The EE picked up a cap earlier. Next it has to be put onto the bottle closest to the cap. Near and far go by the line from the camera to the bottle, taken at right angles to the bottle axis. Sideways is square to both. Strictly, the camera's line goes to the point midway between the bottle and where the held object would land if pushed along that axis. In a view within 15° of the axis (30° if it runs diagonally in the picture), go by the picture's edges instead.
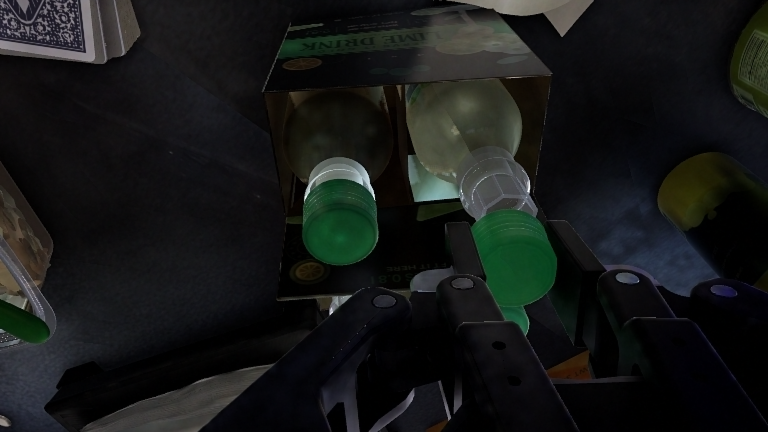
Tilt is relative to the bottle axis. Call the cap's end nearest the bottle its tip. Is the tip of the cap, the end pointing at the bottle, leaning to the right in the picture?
Yes
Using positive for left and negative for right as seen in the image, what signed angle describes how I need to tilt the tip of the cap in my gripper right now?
3°
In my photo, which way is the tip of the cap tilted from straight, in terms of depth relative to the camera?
Away from the camera
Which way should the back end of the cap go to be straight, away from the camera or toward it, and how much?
Away from the camera, 8 degrees.
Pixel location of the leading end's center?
x=504, y=242
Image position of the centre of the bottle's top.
x=508, y=218
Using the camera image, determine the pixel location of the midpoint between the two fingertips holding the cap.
x=504, y=248
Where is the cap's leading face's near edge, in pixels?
x=489, y=210
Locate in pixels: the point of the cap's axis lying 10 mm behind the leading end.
x=510, y=259
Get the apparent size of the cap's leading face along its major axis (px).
81
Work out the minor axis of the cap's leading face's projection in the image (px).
67
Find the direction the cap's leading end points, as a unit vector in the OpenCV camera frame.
[0.02, -0.48, 0.88]
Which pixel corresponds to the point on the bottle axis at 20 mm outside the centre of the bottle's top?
x=526, y=255
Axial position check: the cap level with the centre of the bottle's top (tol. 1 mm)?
no
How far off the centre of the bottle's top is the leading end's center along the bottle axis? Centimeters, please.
1.26 cm
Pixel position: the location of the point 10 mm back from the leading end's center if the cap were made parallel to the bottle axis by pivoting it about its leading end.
x=513, y=261
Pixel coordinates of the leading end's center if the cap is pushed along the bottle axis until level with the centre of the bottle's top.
x=494, y=219
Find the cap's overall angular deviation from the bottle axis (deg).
8
